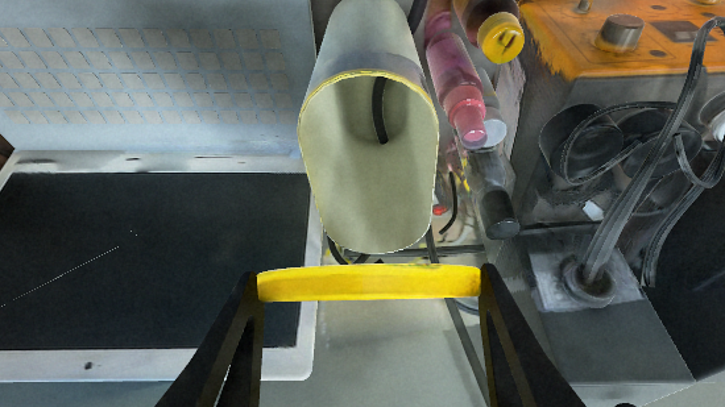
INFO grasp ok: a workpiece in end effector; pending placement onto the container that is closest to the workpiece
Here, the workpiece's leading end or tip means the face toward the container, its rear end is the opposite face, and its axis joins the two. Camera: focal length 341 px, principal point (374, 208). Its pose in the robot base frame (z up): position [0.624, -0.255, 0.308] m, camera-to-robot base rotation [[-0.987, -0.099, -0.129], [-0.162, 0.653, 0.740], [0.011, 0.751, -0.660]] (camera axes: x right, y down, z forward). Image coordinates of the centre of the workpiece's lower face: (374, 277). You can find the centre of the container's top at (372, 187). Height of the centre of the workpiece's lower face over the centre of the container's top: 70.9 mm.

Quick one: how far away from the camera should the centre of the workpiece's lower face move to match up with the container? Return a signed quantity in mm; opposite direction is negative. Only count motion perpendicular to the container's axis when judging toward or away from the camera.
+4.6
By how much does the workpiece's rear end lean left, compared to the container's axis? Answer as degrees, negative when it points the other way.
-1
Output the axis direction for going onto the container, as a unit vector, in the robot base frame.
[0.00, 0.00, -1.00]
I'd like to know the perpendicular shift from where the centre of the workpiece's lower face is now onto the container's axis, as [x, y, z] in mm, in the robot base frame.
[-0.3, 4.6, 0.0]
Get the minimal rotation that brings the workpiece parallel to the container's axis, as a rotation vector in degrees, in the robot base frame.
[26, 5, 0]
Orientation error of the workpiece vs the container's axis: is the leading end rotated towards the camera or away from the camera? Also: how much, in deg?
26° towards
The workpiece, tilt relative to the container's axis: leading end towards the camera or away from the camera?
Towards
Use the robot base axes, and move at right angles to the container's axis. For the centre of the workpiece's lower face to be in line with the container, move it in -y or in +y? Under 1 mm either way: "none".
+y
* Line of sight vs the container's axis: 45°
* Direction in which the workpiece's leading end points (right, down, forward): [-0.02, -0.97, 0.26]
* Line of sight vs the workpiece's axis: 87°
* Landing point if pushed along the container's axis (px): (373, 182)
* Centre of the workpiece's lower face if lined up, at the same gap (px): (373, 281)
